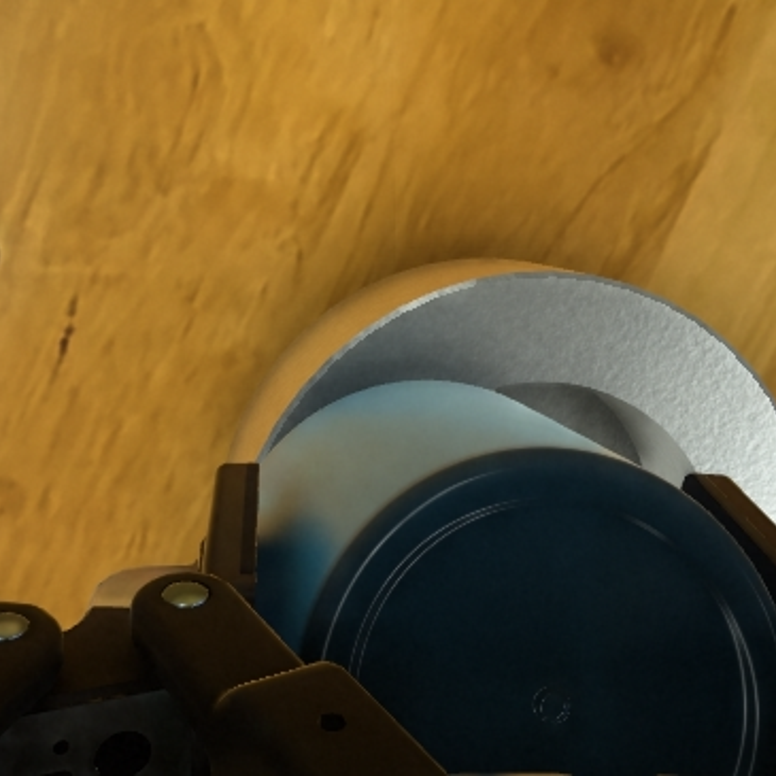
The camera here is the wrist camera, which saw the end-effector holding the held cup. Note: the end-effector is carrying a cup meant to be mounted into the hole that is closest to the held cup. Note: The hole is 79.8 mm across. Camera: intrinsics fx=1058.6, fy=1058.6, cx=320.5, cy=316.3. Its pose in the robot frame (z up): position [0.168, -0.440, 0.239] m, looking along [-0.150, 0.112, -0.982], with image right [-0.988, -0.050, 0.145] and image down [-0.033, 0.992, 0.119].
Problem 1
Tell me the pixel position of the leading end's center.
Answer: [428, 590]
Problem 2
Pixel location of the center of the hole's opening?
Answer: [533, 575]
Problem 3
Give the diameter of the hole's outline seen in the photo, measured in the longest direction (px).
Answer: 392 px
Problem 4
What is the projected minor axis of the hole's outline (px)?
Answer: 360 px
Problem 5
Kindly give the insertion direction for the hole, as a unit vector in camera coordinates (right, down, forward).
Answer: [-0.14, -0.12, 0.98]
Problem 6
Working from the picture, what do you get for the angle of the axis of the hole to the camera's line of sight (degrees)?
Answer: 28 degrees
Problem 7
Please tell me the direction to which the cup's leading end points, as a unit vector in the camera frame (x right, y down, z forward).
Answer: [-0.06, 0.11, 0.99]
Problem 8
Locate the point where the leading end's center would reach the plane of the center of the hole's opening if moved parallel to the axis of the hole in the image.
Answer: [408, 561]
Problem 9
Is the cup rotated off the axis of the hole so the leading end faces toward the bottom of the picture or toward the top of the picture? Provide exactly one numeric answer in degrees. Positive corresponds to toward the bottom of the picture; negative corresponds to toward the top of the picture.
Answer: 13
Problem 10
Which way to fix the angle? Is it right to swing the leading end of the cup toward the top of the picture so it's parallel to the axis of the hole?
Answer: Yes
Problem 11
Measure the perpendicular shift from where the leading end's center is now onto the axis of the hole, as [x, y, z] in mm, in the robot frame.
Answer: [-26.2, 2.9, 0.0]
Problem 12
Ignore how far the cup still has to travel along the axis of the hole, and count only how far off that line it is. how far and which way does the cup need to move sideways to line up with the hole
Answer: 26.0 mm right
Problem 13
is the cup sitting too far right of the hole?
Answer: no
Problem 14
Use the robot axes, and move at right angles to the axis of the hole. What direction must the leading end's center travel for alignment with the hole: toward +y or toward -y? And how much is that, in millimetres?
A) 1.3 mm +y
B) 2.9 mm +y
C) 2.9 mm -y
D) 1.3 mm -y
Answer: B
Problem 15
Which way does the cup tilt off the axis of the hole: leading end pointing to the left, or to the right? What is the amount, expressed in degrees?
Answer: Right, 5 degrees
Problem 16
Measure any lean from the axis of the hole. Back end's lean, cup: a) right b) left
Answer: b
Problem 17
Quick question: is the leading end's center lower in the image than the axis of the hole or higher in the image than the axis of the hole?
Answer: Higher
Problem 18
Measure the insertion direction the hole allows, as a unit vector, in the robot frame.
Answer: [0.00, 0.00, -1.00]
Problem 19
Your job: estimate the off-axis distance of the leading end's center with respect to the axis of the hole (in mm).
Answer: 26.3 mm
